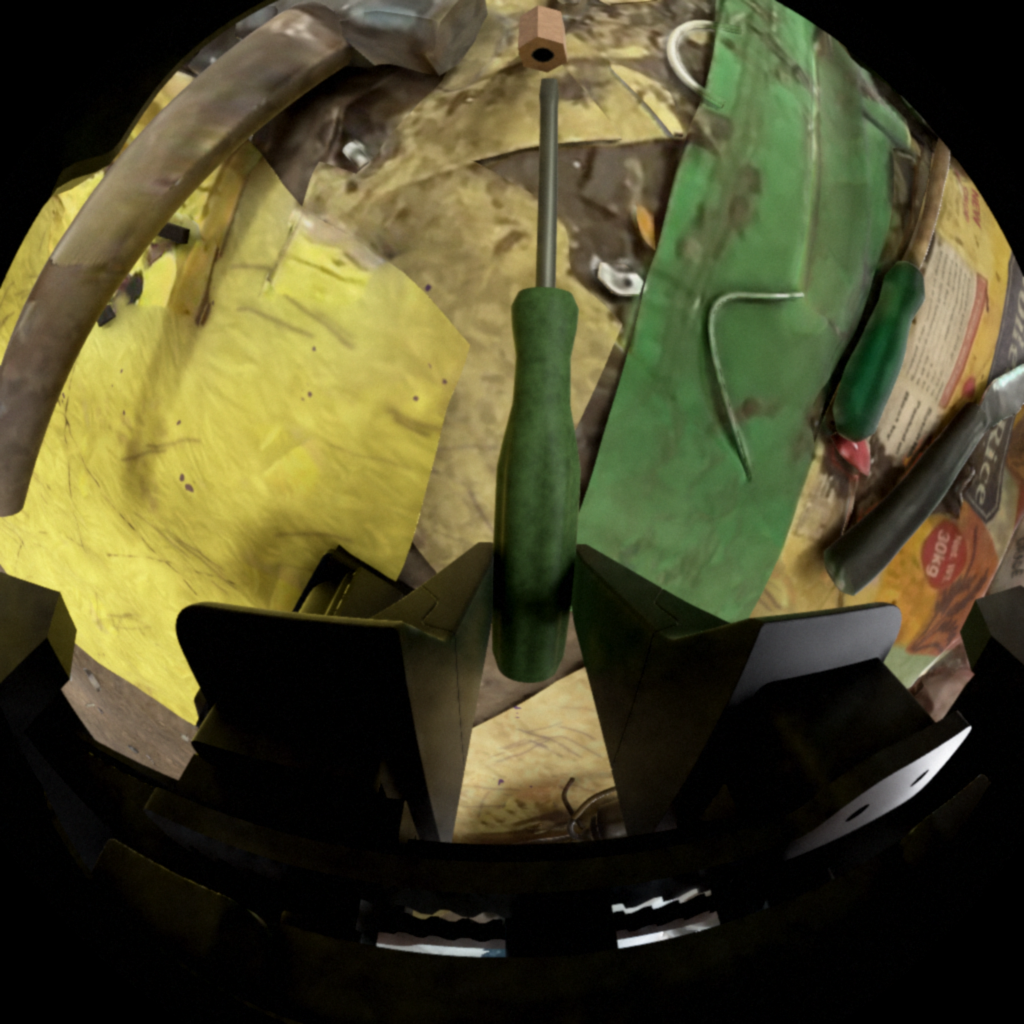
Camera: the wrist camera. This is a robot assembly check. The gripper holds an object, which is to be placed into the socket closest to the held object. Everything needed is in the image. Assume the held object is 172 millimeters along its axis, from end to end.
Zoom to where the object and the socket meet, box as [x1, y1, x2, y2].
[460, 0, 630, 170]
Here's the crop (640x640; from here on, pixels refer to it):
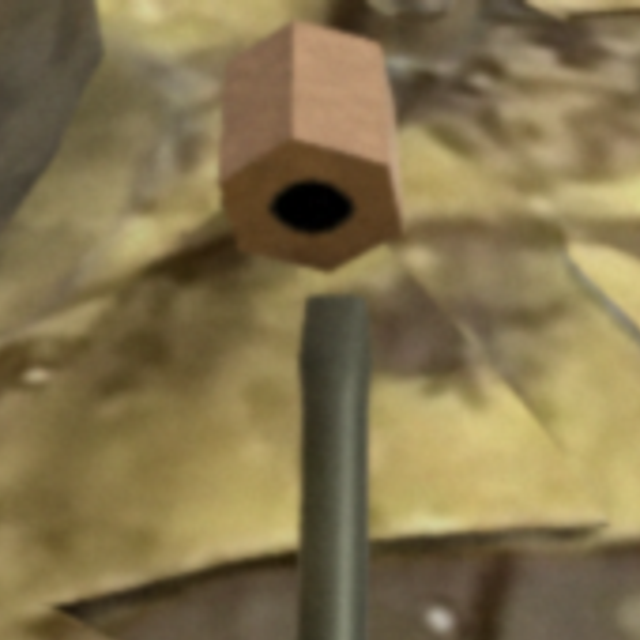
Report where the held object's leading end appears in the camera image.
[335, 297]
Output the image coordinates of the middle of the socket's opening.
[312, 207]
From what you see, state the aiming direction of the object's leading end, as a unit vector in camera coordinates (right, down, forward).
[0.04, -0.97, -0.24]
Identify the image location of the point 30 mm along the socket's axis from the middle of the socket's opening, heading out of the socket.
[312, 380]
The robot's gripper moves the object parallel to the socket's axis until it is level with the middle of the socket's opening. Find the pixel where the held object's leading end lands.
[332, 176]
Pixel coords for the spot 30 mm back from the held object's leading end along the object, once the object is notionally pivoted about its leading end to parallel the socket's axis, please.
[338, 519]
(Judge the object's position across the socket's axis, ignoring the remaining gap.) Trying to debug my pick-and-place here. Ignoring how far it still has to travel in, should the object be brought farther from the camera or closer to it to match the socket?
Farther
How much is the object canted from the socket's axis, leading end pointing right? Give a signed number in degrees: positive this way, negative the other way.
1
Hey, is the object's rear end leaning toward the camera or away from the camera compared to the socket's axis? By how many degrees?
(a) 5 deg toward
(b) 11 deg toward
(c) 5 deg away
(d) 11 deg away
d
